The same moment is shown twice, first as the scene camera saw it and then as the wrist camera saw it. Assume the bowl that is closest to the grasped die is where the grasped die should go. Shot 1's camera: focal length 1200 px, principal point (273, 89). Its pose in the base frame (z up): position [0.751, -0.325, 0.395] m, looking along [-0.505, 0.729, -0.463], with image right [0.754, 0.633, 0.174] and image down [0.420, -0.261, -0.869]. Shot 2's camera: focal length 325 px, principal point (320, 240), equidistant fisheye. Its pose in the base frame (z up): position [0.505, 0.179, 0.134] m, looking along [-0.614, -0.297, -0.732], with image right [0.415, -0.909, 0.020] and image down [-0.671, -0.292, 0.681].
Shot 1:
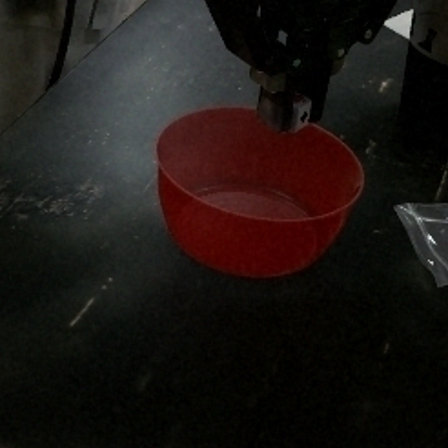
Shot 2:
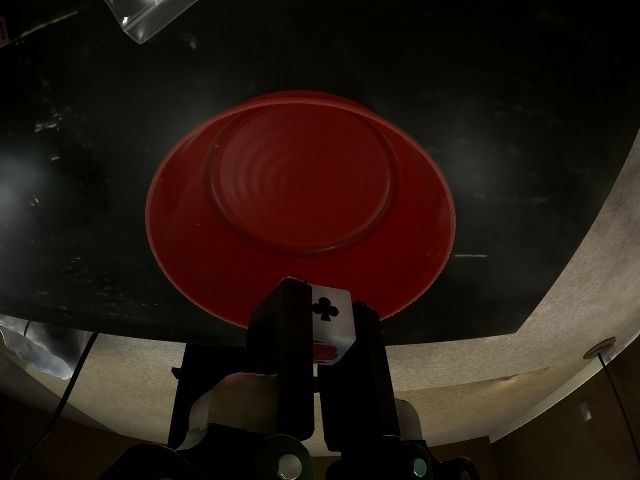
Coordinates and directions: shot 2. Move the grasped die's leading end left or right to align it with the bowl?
Left
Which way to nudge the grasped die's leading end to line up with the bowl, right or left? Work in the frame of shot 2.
Left
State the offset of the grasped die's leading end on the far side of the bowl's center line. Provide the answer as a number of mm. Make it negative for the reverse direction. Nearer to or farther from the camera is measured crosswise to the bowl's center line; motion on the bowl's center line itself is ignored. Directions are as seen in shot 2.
-13.1
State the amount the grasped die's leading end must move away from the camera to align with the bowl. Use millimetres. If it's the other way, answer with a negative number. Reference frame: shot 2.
13.1
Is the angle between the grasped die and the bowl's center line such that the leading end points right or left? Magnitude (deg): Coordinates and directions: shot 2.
Left, 1°
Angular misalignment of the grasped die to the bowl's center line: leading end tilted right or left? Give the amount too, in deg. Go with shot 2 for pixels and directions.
Left, 1°
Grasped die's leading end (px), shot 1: (289, 123)
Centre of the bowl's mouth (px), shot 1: (260, 159)
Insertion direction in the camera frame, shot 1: [-0.17, 0.87, 0.46]
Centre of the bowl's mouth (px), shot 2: (298, 256)
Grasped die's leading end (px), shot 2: (314, 301)
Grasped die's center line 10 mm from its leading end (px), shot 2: (315, 332)
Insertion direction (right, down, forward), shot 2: [-0.02, -0.68, 0.73]
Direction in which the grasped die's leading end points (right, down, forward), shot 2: [-0.03, -0.68, 0.73]
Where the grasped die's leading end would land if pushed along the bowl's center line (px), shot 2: (314, 230)
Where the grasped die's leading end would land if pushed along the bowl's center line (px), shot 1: (279, 170)
